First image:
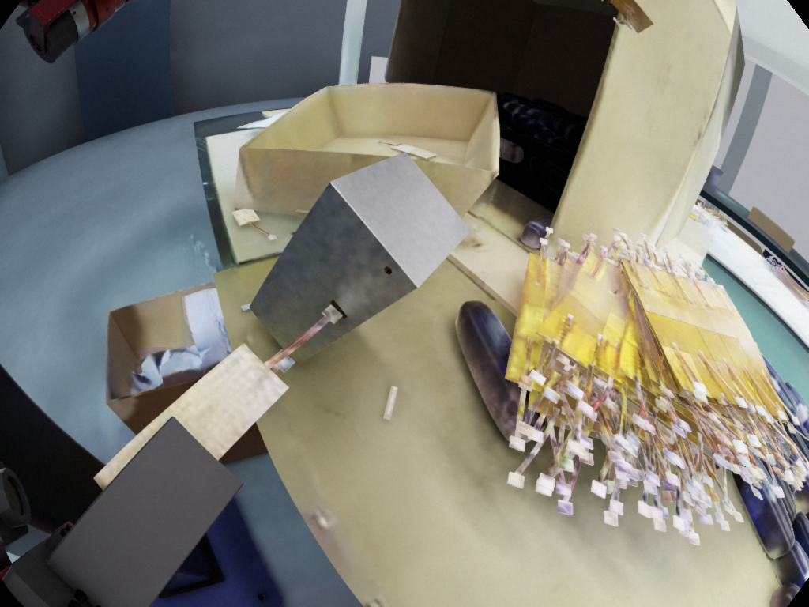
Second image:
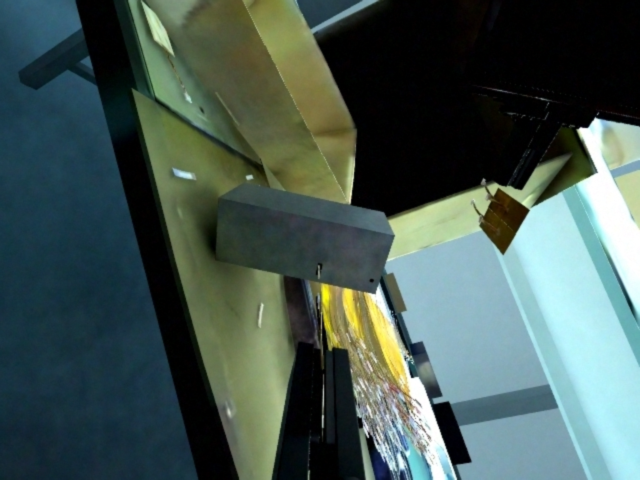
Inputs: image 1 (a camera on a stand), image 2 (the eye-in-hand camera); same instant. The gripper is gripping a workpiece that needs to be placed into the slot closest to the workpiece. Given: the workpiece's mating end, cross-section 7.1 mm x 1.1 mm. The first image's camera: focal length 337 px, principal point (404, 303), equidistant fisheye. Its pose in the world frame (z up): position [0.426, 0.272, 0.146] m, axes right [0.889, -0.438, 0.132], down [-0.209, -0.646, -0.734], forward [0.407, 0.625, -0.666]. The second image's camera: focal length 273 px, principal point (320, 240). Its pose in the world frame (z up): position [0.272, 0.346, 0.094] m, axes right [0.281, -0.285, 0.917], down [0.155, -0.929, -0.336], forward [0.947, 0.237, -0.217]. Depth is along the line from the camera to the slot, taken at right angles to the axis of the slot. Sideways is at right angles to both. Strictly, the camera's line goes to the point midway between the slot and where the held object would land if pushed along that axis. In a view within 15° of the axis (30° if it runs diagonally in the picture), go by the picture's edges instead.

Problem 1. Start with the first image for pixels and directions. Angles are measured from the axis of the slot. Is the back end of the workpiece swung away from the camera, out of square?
No
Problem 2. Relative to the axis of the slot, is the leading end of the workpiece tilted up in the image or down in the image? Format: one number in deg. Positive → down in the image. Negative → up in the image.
1
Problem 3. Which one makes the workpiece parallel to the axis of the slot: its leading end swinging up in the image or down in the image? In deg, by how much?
1 degree up
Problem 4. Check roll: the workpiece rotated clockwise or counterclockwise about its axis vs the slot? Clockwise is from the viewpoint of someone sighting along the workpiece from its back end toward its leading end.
Counterclockwise
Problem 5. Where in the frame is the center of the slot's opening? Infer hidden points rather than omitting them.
(338, 309)
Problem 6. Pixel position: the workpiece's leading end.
(336, 310)
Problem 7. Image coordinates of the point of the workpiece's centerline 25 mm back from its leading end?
(298, 342)
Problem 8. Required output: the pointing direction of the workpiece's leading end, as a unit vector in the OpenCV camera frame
[0.46, -0.48, 0.75]
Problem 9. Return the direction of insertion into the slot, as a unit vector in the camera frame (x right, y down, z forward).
[0.49, -0.53, 0.69]
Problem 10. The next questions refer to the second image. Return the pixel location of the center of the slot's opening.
(319, 269)
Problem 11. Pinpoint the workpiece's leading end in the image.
(318, 269)
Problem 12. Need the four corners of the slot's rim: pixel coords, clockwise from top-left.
(318, 263), (322, 264), (320, 275), (315, 274)
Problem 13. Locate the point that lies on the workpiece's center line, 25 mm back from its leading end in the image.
(319, 289)
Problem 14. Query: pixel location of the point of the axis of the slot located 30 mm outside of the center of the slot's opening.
(315, 293)
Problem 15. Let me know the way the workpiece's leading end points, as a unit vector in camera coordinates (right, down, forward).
[-0.01, -0.38, 0.92]
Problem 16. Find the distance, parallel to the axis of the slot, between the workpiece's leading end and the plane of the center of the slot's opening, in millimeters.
1 mm
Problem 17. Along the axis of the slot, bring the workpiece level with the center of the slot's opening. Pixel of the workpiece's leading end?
(319, 269)
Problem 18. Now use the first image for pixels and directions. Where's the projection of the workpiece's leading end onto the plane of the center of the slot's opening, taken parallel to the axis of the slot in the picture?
(338, 309)
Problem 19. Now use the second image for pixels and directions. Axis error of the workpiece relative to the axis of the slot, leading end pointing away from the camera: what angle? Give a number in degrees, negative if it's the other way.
1
